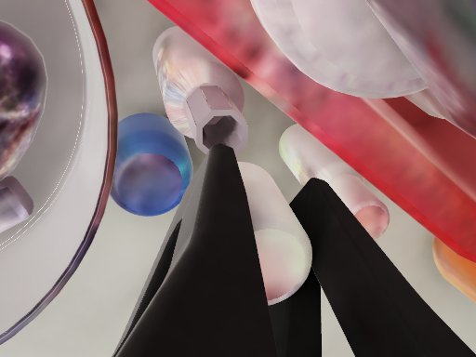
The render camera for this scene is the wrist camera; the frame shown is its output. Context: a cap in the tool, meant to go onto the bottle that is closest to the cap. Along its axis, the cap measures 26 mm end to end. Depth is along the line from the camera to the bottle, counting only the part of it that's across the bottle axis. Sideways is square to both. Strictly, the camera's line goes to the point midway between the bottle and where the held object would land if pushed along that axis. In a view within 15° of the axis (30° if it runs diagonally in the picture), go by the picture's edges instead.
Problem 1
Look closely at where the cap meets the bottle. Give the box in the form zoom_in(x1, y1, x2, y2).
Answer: zoom_in(50, 20, 330, 300)
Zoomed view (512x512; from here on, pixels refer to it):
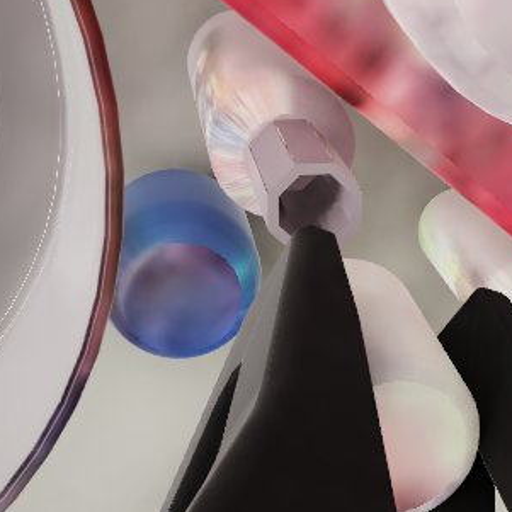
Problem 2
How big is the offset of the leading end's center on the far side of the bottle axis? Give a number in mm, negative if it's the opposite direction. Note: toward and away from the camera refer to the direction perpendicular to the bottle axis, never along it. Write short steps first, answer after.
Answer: Leading end at (339,324), bottle at (314,209)
Gap along the axis ≈ 19.7 mm
Pushed straight on, it lands at (311,260)
Its miss has a component of 44.2 px away from the camera
Scale that way ≈ 7.34 px/mm
Offset = 44.2 / 7.34 = 6.0 mm
=> 6.0
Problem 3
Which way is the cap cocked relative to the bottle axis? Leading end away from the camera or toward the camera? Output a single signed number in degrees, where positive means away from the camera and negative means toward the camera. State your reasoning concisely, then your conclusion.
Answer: If it were straight, the cap would be seen about 27° from end-on
It's seen about 27° from end-on
Its back end leans 27 - 27 = 0°
=> 0
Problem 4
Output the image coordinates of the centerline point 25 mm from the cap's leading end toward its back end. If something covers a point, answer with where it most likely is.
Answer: (389,444)
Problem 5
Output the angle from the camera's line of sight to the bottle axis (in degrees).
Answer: 21°
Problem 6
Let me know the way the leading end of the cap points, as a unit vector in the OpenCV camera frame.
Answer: [-0.18, -0.39, 0.90]
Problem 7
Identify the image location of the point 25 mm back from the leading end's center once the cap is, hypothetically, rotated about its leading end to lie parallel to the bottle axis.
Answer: (391,444)
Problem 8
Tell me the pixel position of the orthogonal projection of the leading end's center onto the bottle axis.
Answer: (344,267)
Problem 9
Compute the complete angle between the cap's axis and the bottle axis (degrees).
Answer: 0°
